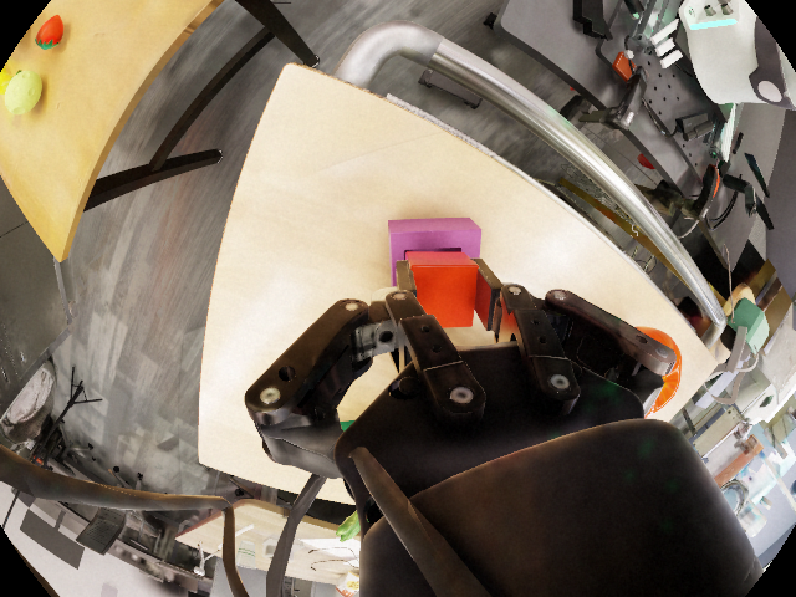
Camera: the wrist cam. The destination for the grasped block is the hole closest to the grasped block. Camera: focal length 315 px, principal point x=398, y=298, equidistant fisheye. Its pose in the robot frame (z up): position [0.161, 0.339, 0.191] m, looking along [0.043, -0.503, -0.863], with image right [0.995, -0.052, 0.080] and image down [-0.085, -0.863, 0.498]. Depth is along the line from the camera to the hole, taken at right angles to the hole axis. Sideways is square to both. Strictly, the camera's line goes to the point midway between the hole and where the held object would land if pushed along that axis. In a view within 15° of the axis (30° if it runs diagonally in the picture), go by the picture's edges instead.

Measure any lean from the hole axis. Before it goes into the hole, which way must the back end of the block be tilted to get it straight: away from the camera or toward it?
The back end must be tilted 8° away from the camera.

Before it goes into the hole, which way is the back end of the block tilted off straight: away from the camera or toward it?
The back end is tilted 8° toward the camera.

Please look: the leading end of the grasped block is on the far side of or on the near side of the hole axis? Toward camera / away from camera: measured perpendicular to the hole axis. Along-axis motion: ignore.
near side

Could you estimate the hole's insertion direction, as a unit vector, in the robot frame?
[0.00, 0.00, -1.00]

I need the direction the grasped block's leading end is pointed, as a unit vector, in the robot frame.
[0.01, -0.14, -0.99]

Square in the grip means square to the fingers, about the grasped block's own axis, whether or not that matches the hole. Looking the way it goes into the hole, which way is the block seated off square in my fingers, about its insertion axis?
Clockwise

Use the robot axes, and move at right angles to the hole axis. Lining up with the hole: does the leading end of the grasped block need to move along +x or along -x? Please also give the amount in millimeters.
+x, 1 mm

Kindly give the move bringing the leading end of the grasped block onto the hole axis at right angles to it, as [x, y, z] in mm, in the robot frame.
[1.1, -2.1, 0.0]

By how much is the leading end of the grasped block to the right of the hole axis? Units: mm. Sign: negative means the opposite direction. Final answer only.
0

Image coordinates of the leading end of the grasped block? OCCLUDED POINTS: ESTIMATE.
x=434, y=280

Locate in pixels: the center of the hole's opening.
x=432, y=275

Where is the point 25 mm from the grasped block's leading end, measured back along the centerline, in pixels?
x=443, y=296

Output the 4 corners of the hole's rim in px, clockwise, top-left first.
x=403, y=249, x=461, y=247, x=458, y=297, x=405, y=301

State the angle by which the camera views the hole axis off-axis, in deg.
28 degrees

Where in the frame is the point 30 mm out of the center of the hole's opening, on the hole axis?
x=443, y=300

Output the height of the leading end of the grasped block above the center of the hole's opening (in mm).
11 mm

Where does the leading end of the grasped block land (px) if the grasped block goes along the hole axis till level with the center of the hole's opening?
x=430, y=271

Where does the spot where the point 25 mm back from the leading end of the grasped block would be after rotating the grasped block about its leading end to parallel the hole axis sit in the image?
x=443, y=303
